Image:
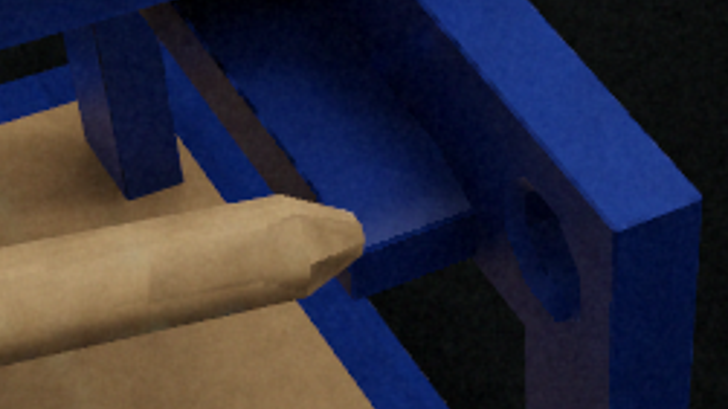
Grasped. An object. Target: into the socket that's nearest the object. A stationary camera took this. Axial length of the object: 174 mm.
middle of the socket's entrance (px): (542, 250)
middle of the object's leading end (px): (355, 233)
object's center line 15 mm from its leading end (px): (169, 272)
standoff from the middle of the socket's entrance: 12.1 mm
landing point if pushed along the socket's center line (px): (495, 182)
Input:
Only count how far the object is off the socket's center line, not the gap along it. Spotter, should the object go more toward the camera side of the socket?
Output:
Yes
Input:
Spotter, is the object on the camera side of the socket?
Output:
No
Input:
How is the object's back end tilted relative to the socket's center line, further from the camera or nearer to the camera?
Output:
nearer
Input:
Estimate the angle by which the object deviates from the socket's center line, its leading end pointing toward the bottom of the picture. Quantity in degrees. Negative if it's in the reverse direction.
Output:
8
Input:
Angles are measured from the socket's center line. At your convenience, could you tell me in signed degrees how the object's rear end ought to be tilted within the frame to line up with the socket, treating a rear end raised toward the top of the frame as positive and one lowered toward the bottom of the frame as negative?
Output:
-8°
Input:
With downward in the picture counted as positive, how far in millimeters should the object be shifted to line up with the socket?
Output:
+6.4 mm
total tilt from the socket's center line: 13°
